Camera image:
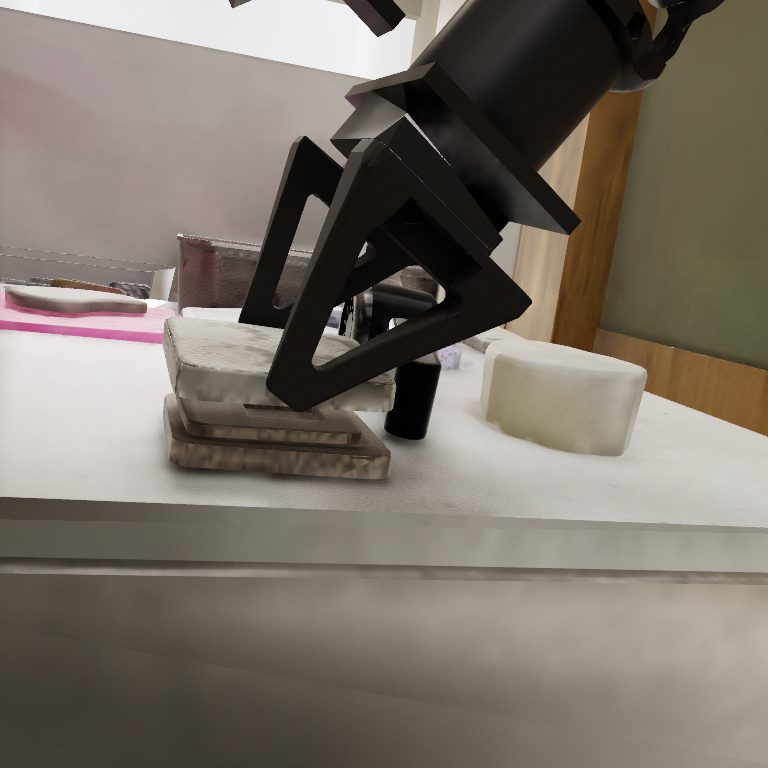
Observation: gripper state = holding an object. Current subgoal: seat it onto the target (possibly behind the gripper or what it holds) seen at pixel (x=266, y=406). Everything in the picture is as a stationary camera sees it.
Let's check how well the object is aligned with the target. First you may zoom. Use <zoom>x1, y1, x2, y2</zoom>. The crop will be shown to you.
<zoom>50, 230, 460, 640</zoom>
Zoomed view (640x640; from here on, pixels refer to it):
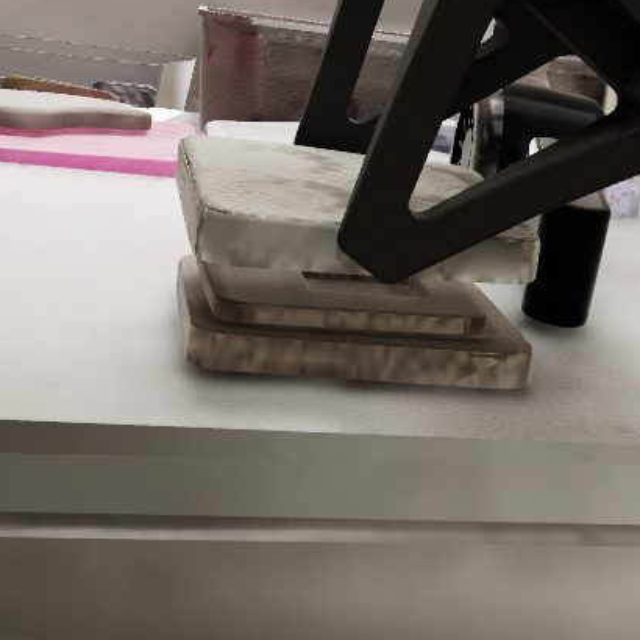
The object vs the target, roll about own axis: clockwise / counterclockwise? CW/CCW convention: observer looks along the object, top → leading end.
Counterclockwise
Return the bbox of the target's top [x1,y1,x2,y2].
[199, 238, 496, 317]
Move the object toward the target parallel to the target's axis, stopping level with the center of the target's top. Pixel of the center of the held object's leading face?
(347, 300)
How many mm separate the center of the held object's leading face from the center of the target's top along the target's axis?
18.3 mm
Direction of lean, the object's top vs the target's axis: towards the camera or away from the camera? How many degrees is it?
Towards, 4 degrees
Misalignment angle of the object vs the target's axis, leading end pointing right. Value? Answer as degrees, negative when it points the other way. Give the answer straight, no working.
0
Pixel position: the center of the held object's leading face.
(355, 224)
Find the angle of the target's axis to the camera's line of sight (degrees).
77 degrees
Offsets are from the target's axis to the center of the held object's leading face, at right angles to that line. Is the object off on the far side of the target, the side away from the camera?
No
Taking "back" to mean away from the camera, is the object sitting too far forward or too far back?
too far forward
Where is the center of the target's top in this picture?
(337, 275)
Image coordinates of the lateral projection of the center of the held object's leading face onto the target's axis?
(345, 204)
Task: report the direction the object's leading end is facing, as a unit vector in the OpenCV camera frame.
[-0.15, 0.96, 0.25]
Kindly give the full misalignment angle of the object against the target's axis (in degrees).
4 degrees
